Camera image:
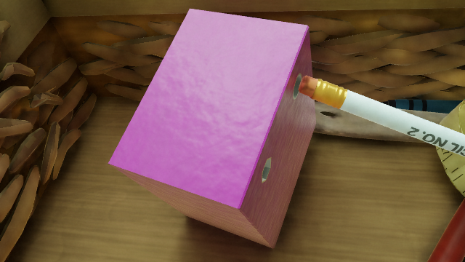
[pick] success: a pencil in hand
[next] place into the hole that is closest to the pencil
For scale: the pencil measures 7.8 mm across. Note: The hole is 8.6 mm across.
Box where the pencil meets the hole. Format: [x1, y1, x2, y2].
[280, 20, 380, 120]
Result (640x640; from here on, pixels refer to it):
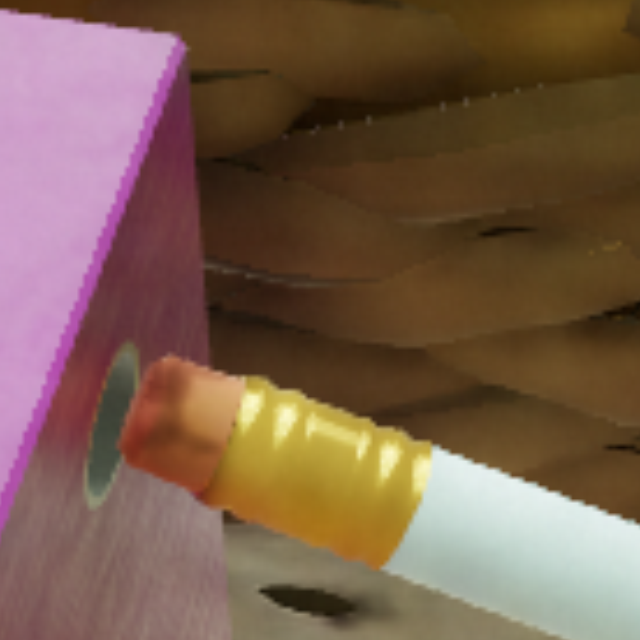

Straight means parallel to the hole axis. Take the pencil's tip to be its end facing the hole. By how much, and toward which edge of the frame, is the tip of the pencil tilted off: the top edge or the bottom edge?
9° toward the top edge

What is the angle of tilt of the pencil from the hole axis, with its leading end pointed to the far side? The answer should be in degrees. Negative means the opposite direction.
-20

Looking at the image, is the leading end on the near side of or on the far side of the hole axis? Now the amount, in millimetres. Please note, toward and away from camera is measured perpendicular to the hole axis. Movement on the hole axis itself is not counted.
Near side, 2.8 mm

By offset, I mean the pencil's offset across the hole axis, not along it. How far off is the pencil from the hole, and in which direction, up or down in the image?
1.4 mm up

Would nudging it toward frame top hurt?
Yes
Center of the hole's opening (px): (112, 425)
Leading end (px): (136, 405)
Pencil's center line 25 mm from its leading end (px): (549, 563)
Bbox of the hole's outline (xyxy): [88, 351, 135, 498]
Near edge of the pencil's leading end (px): (142, 409)
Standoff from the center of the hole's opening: 1.7 mm
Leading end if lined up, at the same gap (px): (140, 431)
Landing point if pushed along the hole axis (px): (106, 399)
